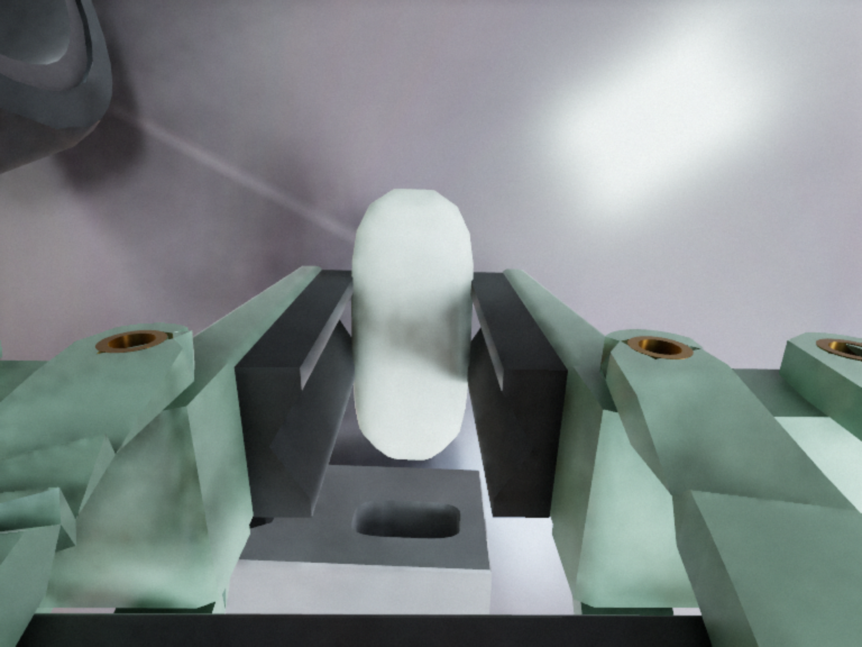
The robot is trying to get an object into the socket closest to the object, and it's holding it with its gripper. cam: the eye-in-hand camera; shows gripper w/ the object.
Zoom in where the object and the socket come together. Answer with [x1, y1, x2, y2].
[200, 127, 720, 647]
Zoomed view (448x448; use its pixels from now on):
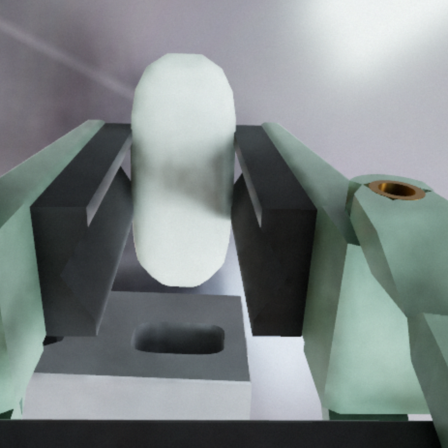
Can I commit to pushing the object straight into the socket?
No. Shift the object 1.8 mm away from the camera. Then guide it straight in.
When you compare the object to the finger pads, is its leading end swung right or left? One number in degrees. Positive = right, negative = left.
0
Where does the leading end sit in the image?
[180, 283]
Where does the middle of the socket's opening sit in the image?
[178, 337]
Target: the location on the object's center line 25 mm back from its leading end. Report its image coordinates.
[182, 192]
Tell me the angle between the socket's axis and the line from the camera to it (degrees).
53
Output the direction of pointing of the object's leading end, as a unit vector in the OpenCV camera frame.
[-0.03, 0.97, 0.23]
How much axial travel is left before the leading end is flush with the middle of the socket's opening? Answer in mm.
17.8 mm
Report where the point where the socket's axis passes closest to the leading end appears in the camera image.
[179, 279]
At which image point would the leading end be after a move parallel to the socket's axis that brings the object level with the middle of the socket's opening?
[180, 341]
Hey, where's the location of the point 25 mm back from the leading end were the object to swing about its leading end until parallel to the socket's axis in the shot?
[181, 193]
